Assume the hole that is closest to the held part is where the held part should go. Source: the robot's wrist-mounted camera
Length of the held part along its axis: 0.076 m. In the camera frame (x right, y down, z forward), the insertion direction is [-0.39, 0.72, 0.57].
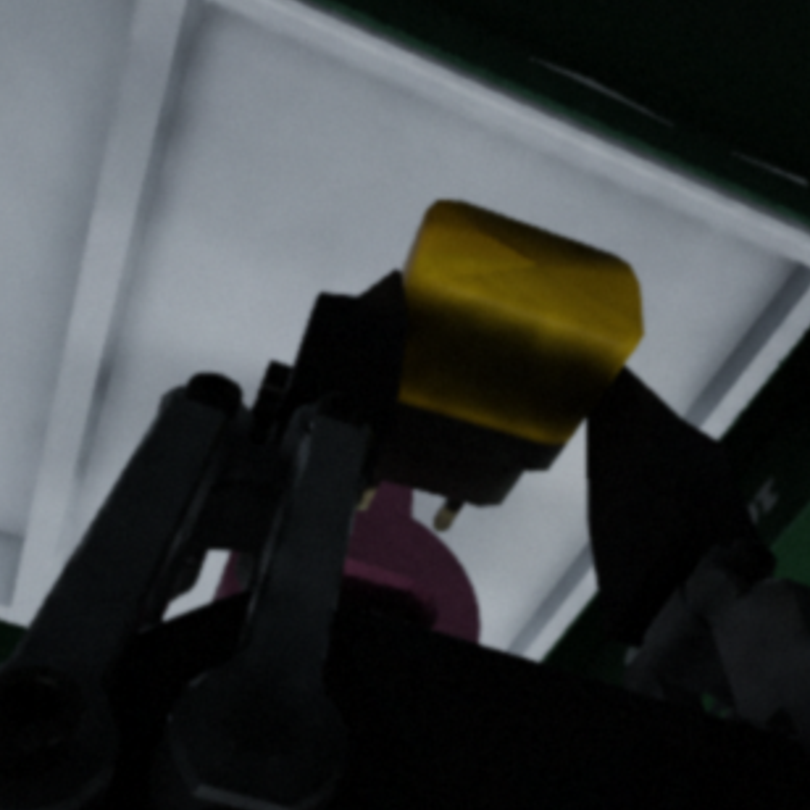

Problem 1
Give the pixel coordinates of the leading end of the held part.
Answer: (398, 517)

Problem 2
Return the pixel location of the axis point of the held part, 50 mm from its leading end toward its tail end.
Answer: (481, 368)

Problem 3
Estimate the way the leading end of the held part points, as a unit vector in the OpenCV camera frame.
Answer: [-0.36, 0.62, 0.69]

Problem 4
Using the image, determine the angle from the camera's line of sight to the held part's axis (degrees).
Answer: 37°

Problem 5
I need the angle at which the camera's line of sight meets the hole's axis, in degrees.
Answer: 40°

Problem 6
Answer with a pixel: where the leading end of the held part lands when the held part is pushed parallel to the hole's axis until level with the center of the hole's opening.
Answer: (354, 601)

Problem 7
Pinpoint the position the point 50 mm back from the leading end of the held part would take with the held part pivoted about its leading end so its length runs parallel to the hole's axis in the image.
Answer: (490, 343)

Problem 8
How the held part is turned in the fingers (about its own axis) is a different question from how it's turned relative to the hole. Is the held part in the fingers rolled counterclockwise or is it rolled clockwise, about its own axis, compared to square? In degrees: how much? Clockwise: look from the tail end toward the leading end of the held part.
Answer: Counterclockwise, 3°

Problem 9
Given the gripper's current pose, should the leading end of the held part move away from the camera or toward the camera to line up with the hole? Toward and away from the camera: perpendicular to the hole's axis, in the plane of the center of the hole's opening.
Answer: Away

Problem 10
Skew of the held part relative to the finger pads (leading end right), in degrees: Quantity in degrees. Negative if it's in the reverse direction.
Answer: 1

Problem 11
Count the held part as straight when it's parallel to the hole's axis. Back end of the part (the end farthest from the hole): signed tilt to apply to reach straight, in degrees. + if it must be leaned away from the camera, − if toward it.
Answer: 9°

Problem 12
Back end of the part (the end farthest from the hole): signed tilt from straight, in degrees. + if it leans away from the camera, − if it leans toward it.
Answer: -9°

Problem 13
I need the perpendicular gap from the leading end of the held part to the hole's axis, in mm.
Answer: 3 mm
